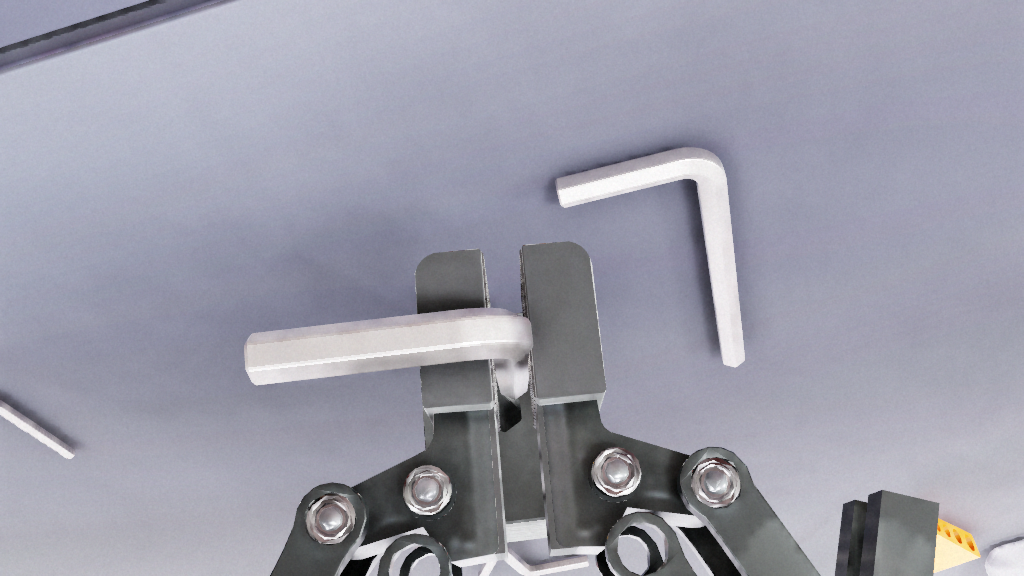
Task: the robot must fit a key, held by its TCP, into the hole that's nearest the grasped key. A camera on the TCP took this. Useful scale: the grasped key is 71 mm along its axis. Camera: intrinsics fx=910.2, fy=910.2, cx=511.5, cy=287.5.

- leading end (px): [513, 384]
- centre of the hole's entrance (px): [502, 412]
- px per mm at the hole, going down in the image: 5.6
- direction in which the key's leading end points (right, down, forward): [0.01, 0.19, 0.98]
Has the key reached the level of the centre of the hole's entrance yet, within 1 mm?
yes
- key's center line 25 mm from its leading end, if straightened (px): [479, 350]
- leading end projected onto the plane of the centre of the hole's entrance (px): [514, 385]
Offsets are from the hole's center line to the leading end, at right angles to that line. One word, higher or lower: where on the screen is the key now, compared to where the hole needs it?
higher
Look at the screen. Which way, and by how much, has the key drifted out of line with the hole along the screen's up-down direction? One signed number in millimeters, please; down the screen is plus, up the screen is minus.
-4.7 mm
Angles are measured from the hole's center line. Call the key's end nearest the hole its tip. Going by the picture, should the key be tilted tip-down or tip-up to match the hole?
tip-down
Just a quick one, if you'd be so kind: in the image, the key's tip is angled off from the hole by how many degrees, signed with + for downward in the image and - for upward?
-8°
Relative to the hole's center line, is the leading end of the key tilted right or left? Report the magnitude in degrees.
11° left
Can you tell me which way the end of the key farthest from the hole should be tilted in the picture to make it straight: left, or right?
Left
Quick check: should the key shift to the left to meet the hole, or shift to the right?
It should shift to the left.
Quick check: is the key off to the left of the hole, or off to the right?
It's off to the right.
